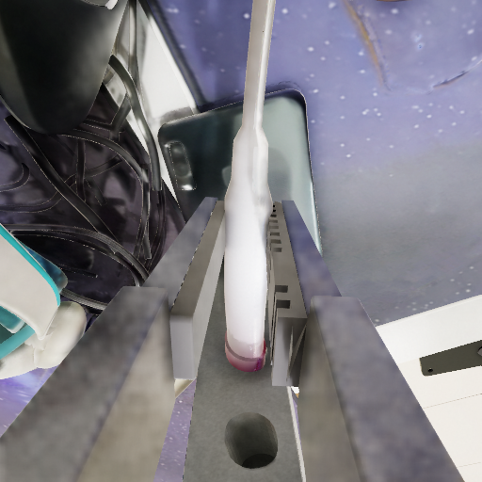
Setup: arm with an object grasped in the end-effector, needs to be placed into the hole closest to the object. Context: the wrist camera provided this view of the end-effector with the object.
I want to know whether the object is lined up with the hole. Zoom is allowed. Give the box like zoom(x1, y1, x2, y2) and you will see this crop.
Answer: zoom(130, 180, 380, 430)
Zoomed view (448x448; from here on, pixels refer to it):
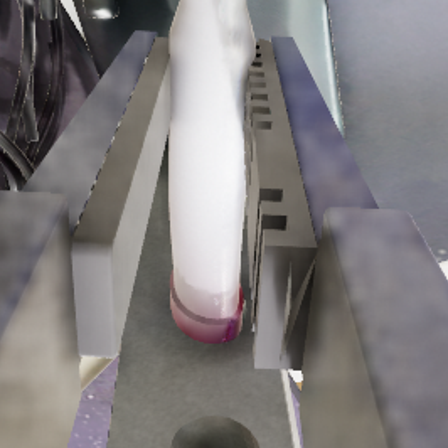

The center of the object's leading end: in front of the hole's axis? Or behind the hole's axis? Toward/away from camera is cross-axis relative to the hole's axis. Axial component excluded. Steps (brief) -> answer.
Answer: Leading end at (206, 310), hole at (209, 307)
Gap along the axis ≈ 4.3 mm
Pushed straight in, it lands at (210, 326)
Its miss has a component of 18.4 px toward the viewer
Scale that way ≈ 3.47 px/mm
Offset = 18.4 / 3.47 = 5.3 mm
Final answer: In front

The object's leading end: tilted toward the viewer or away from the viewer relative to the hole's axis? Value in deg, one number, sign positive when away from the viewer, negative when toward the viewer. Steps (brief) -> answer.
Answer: If it were straight, the object would be seen about 47° from end-on
It's seen about 36° from end-on
Its rear end leans 47 - 36 = 11° toward the viewer, so its leading end points away from the viewer
Final answer: 11
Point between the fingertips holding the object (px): (211, 72)
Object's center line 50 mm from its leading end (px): (214, 111)
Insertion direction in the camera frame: [0.22, 0.88, 0.42]
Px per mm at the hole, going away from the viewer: 3.3
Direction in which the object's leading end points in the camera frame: [-0.02, 0.82, 0.57]
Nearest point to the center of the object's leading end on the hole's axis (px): (205, 292)
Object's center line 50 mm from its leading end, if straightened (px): (143, 92)
